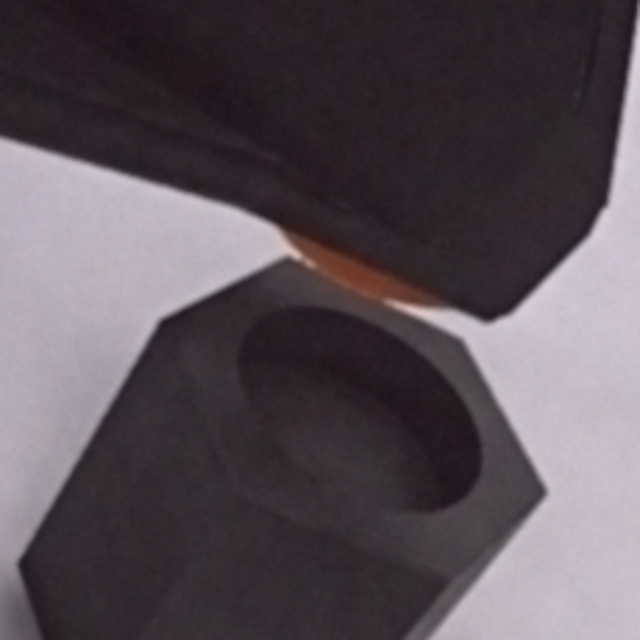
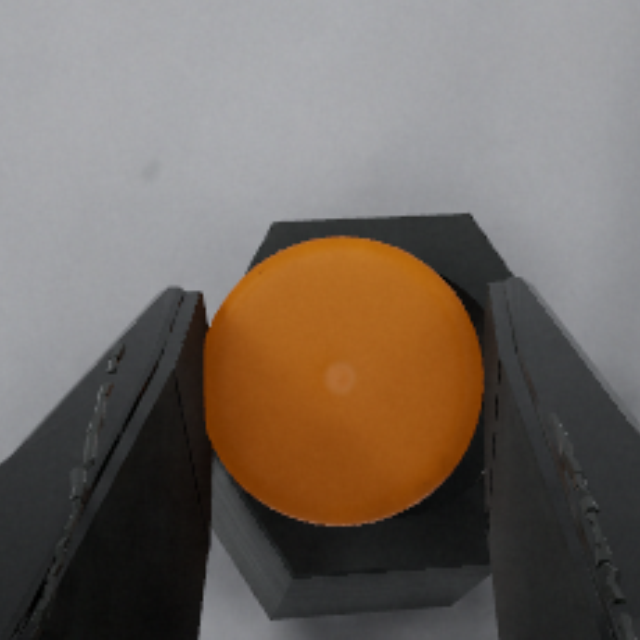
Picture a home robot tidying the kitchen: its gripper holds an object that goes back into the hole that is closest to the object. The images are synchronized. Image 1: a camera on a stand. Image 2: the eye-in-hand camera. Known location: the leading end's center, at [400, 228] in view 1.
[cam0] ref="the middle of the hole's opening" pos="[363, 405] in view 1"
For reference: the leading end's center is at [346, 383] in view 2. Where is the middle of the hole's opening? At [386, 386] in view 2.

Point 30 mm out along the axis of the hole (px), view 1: [561, 124]
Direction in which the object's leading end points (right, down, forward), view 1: [-0.29, 0.78, 0.56]
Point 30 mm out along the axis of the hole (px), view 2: [433, 295]
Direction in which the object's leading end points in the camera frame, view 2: [0.00, 0.24, 0.97]
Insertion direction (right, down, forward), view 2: [-0.14, 0.41, 0.90]
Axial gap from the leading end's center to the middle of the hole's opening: 15 mm
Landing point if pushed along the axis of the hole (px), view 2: [330, 421]
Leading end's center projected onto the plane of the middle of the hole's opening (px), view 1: [313, 358]
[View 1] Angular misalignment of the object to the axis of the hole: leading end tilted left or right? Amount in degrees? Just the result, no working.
Right, 13.1 deg
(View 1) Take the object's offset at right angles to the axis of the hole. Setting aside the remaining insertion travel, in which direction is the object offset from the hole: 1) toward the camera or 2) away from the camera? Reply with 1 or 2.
2
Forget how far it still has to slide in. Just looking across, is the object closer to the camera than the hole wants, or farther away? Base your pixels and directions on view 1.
farther away
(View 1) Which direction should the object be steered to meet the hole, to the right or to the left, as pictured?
It should be steered to the right.
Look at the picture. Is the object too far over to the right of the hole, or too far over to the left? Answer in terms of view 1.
left
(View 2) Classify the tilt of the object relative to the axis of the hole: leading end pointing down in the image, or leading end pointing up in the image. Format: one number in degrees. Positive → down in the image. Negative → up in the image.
-10.4
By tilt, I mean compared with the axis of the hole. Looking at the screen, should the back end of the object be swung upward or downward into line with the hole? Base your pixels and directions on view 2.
upward
